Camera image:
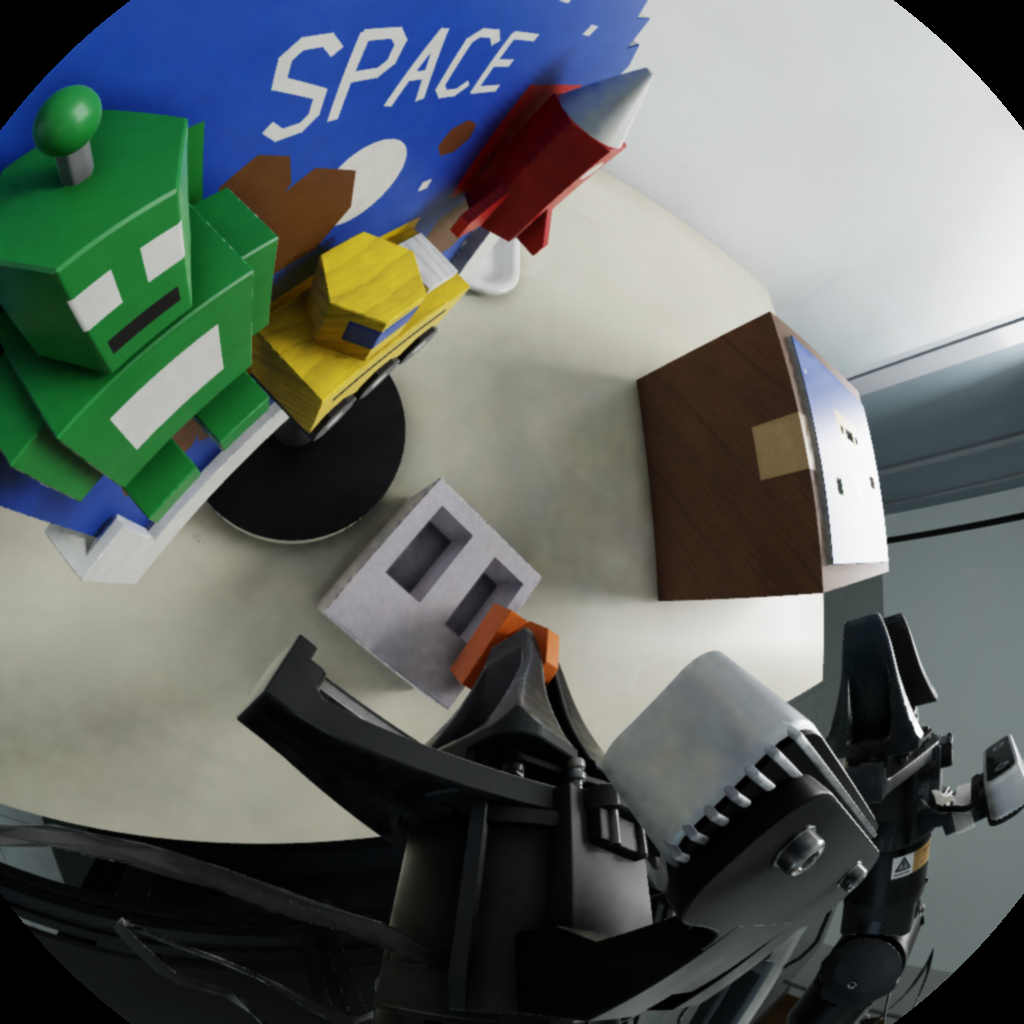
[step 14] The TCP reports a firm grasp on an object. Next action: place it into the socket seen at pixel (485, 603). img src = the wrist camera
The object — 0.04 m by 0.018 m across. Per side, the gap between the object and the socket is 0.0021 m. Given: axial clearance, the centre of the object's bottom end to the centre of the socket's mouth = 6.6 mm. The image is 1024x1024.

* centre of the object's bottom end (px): (485,645)
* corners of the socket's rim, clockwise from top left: (494,556), (523,584), (476,650), (444,624)
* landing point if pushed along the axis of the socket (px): (479,644)
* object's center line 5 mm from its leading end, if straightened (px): (490,646)
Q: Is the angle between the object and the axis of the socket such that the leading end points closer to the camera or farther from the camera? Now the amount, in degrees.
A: farther, 5°
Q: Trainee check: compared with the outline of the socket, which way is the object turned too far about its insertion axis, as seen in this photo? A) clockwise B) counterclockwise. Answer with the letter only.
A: B
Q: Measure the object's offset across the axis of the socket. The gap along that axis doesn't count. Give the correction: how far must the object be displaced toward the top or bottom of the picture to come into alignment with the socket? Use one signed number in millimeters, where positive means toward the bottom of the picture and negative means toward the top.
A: -21 mm
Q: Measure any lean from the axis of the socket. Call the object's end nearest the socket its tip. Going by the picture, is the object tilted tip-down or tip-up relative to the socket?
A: tip-up
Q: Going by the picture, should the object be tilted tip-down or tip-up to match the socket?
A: tip-down
